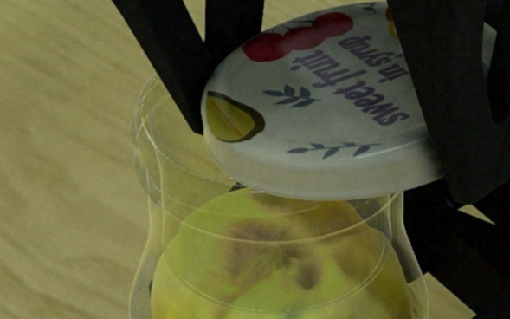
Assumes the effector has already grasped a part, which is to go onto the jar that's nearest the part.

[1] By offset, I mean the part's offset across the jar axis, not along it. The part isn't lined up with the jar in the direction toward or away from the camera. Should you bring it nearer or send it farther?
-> Farther

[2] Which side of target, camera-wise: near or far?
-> Near.

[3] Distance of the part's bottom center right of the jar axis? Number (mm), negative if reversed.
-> 16.7

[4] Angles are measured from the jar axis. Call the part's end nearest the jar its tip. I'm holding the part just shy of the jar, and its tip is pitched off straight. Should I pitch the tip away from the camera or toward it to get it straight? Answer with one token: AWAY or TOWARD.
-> AWAY

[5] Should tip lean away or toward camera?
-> away

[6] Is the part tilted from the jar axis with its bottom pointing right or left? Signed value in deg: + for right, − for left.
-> 8

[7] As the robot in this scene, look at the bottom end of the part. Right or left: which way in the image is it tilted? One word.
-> right
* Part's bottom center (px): (361, 114)
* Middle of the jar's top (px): (273, 106)
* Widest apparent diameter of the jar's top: 274 px
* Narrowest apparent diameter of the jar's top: 161 px
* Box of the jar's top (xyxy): [136, 28, 409, 190]
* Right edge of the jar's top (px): (413, 104)
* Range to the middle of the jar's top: 49.8 cm
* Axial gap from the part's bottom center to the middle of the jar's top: 8.2 mm
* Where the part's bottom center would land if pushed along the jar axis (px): (361, 149)
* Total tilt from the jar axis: 10 degrees
